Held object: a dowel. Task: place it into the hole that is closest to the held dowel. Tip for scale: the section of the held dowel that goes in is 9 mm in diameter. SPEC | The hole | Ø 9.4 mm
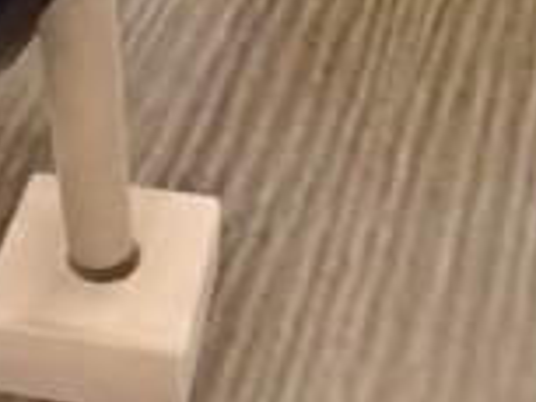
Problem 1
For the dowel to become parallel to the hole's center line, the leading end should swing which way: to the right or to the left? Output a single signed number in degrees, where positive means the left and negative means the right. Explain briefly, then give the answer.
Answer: Leading end at (100, 246)
30 mm back along its center line: (83, 44)
If it were straight, that would be at (93, 52)
The difference has a component of 9.9 px to the left
At about 8.89 px/mm, that's 9.9 / 8.89 = 1.1 mm
Its top leans asin(1.1 / 30) = 2° that way, so its leading end points to the right
=> 2

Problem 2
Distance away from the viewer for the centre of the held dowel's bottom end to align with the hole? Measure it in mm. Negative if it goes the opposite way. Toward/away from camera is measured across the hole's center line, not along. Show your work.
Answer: Leading end at (100, 246), hole at (104, 254)
Gap along the axis ≈ 2.1 mm
Pushed straight in, it lands at (100, 257)
Its miss has a component of 3.6 px toward the viewer
Scale that way ≈ 5.21 px/mm
Offset = 3.6 / 5.21 = 0.7 mm
=> 0.7

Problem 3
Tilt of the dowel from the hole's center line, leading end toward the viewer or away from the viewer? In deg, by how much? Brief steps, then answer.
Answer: If it were straight, the dowel would be seen about 46° from end-on
It's seen about 49° from end-on
Its top leans 49 - 46 = 3° away from the viewer, so its leading end points toward the viewer
=> toward, 3°

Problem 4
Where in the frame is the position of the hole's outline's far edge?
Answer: (103, 228)

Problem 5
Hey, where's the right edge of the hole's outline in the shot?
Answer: (141, 253)

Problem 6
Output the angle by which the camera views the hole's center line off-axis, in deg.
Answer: 45°

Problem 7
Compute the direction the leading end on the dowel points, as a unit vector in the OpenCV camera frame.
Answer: [0.04, 0.65, 0.76]
